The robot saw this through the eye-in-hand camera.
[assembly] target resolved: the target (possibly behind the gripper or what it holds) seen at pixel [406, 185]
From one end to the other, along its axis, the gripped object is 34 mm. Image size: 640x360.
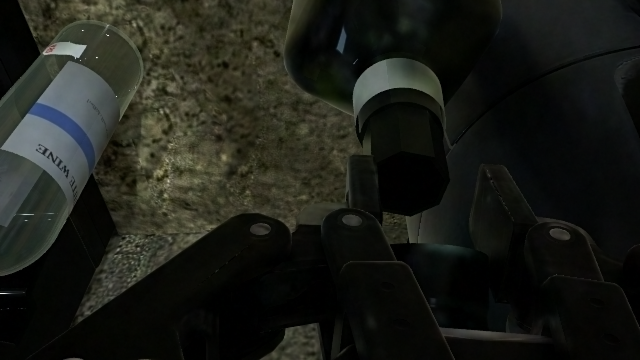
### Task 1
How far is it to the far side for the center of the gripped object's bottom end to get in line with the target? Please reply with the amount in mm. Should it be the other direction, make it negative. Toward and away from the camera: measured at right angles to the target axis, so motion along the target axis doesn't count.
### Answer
1.6

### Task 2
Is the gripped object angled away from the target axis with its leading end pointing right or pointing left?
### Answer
right

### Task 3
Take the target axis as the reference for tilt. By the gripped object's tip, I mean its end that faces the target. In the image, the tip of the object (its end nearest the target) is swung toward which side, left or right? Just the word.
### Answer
right

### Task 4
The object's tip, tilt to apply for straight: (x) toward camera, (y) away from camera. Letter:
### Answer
y

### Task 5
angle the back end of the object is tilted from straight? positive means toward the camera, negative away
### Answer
-32.0°

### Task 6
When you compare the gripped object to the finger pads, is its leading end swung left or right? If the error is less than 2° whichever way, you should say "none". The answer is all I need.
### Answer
none

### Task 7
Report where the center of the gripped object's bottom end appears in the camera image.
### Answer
[426, 255]

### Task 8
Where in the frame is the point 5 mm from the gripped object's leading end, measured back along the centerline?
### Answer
[426, 275]

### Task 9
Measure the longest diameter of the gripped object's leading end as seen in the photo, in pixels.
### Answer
122 px

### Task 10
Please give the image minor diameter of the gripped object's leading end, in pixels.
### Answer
23 px

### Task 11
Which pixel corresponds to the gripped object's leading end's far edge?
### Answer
[431, 266]

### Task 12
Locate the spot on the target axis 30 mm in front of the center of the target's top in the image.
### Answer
[413, 258]

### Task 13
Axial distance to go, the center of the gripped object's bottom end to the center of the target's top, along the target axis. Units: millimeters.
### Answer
30.9 mm

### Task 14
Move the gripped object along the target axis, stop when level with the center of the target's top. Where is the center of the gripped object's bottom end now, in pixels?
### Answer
[417, 179]
